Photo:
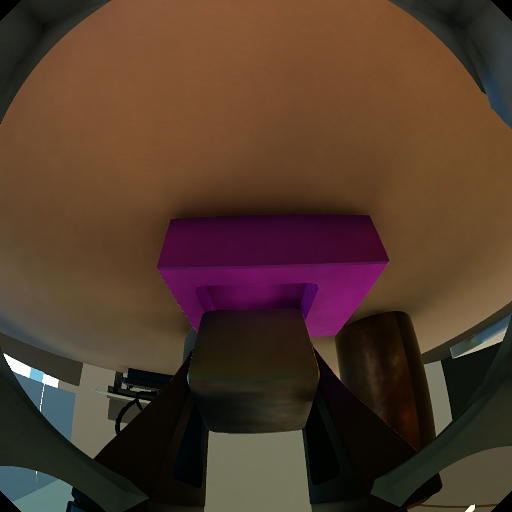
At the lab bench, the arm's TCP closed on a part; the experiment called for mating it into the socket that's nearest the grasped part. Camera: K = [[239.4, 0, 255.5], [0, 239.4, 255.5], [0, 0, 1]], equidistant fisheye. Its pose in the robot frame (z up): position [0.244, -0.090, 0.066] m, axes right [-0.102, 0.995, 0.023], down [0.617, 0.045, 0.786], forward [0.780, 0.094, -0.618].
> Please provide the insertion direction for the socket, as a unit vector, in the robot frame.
[0.00, 0.00, -1.00]
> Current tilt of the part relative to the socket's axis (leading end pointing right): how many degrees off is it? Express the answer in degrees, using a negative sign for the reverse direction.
-0.4
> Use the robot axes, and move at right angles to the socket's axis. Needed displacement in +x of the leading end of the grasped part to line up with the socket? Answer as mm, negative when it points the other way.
-9.2
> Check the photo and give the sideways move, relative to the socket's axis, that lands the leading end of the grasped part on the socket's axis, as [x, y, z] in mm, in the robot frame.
[-9.2, 1.0, 0.0]
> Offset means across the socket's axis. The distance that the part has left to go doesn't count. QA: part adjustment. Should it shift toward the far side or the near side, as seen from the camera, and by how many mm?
Near side, 9.1 mm
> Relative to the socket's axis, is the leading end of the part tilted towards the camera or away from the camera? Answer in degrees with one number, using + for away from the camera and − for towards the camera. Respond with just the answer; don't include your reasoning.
27.3
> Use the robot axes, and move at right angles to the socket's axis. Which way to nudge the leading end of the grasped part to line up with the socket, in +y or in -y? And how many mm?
1.0 mm +y
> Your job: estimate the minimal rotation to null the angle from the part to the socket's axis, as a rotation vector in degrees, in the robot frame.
[-3, 27, 0]
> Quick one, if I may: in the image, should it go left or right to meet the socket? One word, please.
right
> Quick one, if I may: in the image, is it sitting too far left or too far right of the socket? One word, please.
left
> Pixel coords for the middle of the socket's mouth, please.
[257, 312]
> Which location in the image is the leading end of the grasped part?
[253, 342]
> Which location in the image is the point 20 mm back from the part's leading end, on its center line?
[254, 379]
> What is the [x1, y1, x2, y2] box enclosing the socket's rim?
[192, 282, 320, 330]
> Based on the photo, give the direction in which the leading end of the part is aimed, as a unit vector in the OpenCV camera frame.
[-0.02, -0.41, 0.91]
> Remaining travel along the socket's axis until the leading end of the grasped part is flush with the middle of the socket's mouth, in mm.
10.5 mm
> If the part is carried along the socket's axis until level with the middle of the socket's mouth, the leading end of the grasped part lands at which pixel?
[252, 320]
